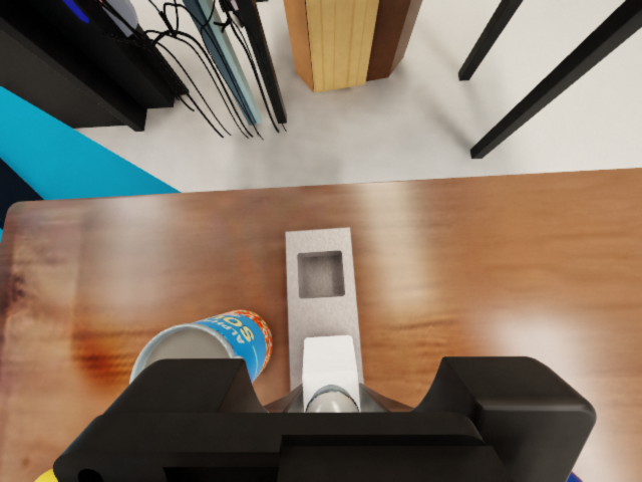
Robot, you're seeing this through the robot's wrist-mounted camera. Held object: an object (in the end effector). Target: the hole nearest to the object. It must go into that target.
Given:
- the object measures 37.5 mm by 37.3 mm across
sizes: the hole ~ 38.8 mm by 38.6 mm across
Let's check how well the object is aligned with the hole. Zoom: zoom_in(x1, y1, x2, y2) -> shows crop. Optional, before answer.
zoom_in(240, 280, 400, 440)
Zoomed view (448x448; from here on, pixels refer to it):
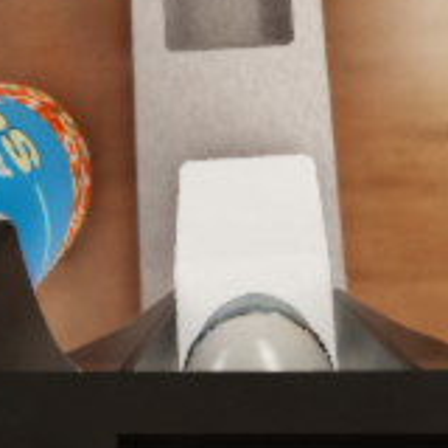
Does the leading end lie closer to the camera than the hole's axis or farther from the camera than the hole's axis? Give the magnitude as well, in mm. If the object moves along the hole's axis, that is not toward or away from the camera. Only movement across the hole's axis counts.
closer, 9.4 mm
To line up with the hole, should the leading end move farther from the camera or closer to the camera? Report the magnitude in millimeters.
farther, 9.4 mm
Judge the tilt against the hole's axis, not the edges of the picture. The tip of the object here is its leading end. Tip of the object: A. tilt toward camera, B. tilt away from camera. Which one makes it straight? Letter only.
B
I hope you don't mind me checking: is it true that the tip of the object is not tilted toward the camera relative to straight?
No
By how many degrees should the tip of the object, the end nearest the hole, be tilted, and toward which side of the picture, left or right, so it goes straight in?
2° to the right
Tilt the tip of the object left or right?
Right
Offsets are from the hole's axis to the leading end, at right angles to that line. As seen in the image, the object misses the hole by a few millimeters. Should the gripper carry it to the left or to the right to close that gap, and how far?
To the left, 2.0 mm
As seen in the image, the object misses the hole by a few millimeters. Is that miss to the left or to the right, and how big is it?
To the right, 2.0 mm
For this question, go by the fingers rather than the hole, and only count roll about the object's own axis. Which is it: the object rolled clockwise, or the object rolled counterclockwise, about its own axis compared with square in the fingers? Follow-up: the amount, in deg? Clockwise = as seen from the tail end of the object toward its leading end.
counterclockwise, 3 degrees
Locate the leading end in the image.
(251, 225)
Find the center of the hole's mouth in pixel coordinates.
(242, 257)
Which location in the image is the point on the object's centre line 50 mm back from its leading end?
(256, 335)
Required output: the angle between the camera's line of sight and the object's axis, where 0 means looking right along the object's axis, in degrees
22 degrees
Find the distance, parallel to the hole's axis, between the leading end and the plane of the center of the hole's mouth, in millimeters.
3.2 mm
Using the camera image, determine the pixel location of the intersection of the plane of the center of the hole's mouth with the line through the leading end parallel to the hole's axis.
(251, 221)
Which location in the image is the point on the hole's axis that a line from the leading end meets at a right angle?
(241, 262)
